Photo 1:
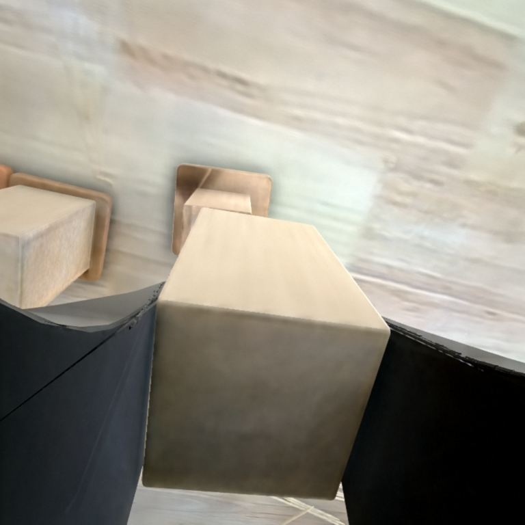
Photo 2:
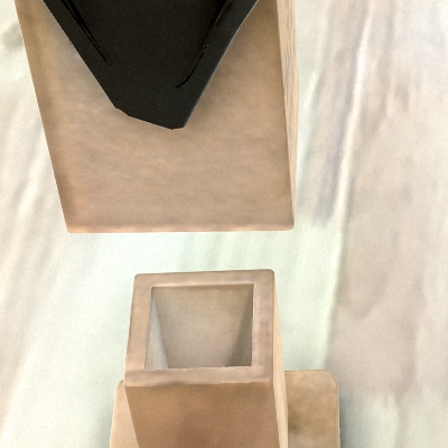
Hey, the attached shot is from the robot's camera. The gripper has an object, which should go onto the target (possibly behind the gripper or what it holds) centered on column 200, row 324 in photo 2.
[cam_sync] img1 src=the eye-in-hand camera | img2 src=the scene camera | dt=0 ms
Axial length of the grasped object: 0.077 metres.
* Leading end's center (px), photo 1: [249, 270]
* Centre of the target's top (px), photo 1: [214, 241]
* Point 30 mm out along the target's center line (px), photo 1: [209, 262]
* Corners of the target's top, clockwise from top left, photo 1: [182, 203], [252, 212], [244, 275], [178, 268]
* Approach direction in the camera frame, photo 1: [-0.05, -0.33, 0.94]
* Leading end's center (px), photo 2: [188, 157]
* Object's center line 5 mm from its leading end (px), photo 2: [186, 138]
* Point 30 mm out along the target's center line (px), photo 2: [185, 227]
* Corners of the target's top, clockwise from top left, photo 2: [133, 271], [275, 266], [273, 382], [120, 387]
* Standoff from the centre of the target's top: 33.6 mm
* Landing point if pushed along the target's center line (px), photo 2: [205, 268]
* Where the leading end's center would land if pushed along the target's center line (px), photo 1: [248, 245]
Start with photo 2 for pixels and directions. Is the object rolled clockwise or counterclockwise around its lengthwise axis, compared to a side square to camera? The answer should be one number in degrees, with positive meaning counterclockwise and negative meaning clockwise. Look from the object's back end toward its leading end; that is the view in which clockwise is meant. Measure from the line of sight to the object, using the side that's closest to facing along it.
-10
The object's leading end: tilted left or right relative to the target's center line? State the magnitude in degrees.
0°
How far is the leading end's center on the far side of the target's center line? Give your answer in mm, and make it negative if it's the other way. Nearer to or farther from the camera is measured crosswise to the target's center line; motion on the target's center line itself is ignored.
15.7
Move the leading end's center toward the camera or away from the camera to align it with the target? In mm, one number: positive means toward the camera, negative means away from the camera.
15.7
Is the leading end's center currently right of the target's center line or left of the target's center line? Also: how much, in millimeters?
Right, 2.8 mm
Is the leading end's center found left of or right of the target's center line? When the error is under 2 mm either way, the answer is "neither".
Right
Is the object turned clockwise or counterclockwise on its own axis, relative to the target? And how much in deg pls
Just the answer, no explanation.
Clockwise, 1°
